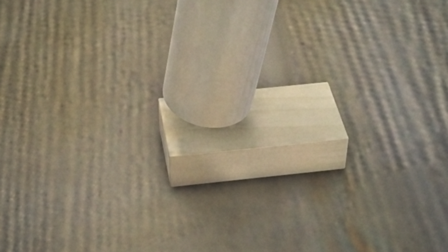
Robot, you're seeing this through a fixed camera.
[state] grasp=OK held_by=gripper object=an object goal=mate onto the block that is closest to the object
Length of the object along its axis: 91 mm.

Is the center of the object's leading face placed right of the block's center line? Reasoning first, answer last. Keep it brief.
Bottom at (207, 95), block at (251, 117)
Gap along the axis ≈ 11.4 mm
Pushed straight on, it lands at (207, 121)
Its miss has a component of 44.1 px left
Scale that way ≈ 2.97 px/mm
Offset = 44.1 / 2.97 = 14.8 mm
Answer: No
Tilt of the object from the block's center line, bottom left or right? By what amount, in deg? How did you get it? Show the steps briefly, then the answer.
Bottom at (207, 95)
30 mm back along its center line: (222, 25)
If it were straight, that would be at (207, 22)
The difference has a component of 14.7 px right
At about 3.23 px/mm, that's 14.7 / 3.23 = 4.6 mm
Its top leans asin(4.6 / 30) = 9° that way, so its bottom points left
Answer: Left, 9 degrees
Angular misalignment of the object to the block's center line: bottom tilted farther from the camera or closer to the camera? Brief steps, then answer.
Bottom at (207, 95)
30 mm back along its center line: (222, 25)
If it were straight, that would be at (207, 22)
The difference has a component of 2.5 px closer to the camera
At about 1.94 px/mm, that's 2.5 / 1.94 = 1.3 mm
Its top leans asin(1.3 / 30) = 2° that way, so its bottom points farther from the camera
Answer: Farther
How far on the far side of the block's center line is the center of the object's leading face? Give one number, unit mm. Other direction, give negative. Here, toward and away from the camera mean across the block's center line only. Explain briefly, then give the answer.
Bottom at (207, 95), block at (251, 117)
Gap along the axis ≈ 11.4 mm
Pushed straight on, it lands at (207, 121)
Its miss has a component of 4.6 px closer to the camera
Scale that way ≈ 1.98 px/mm
Offset = 4.6 / 1.98 = 2.3 mm
Answer: -2.3
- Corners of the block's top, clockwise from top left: (157, 97), (328, 81), (349, 138), (168, 157)
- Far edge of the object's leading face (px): (209, 65)
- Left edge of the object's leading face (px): (162, 89)
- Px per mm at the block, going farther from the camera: 2.0
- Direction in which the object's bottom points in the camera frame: [-0.16, 0.70, 0.70]
